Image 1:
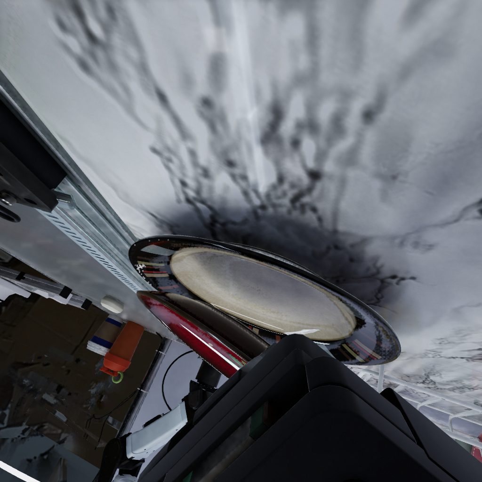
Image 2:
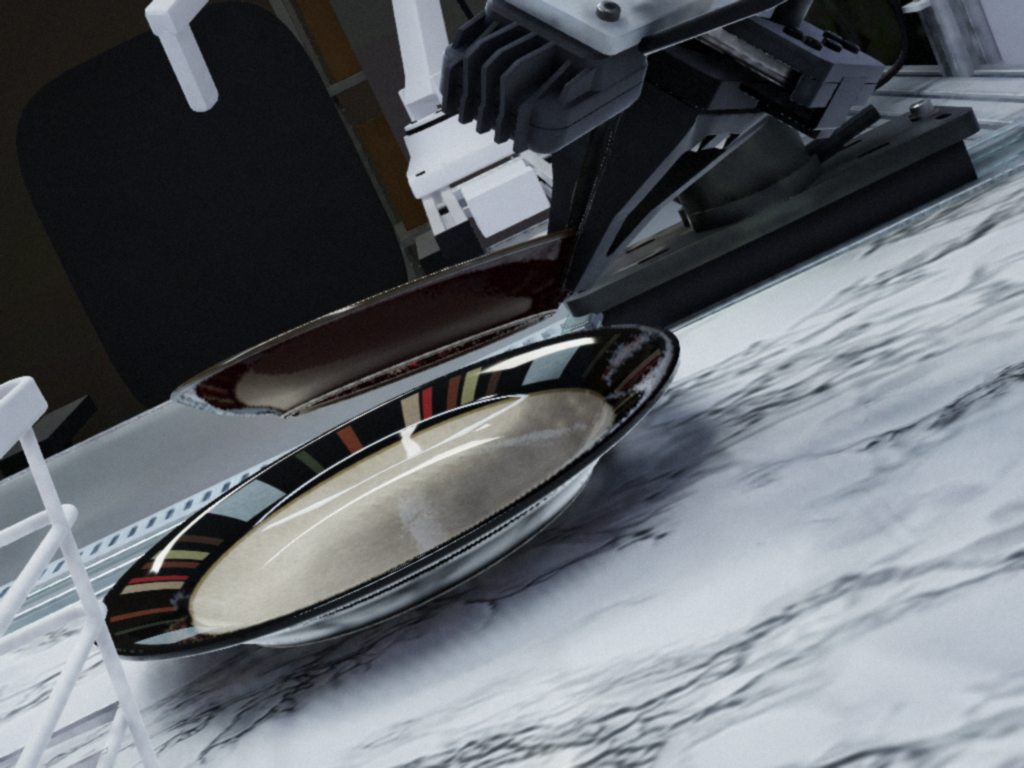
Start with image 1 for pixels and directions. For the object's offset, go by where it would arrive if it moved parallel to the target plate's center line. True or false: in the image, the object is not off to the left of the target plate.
True
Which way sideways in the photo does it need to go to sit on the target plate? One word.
left
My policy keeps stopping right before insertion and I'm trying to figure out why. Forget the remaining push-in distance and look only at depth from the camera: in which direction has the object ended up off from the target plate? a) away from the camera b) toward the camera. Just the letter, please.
b
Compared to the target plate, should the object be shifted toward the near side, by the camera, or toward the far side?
Toward the far side, 30 mm.
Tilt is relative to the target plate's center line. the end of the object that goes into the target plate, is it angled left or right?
right
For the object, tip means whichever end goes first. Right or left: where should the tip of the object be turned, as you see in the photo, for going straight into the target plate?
left
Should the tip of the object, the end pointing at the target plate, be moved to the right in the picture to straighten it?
No
